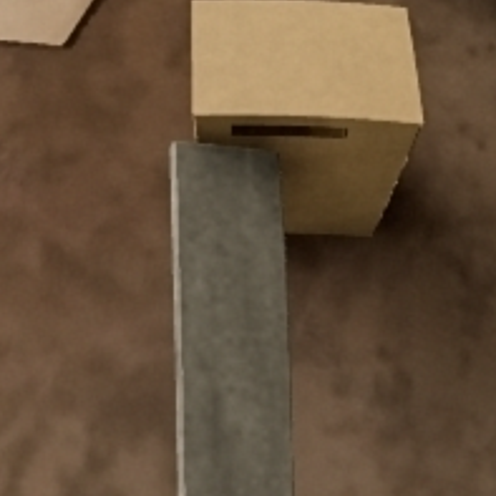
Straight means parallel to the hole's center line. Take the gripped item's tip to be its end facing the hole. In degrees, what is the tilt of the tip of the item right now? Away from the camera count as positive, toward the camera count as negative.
-3°
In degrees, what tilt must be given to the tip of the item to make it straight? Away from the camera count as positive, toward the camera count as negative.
+3°
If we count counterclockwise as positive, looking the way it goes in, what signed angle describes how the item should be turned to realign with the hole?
17°
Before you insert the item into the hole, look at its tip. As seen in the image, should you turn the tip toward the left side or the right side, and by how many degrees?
The right side, 2 degrees
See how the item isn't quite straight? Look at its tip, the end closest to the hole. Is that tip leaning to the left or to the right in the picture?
Left
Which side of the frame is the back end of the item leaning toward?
Right
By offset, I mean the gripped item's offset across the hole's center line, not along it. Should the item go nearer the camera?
Yes
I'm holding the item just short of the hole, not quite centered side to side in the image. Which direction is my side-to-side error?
Leftward.
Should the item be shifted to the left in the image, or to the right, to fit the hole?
It should be shifted to the right.
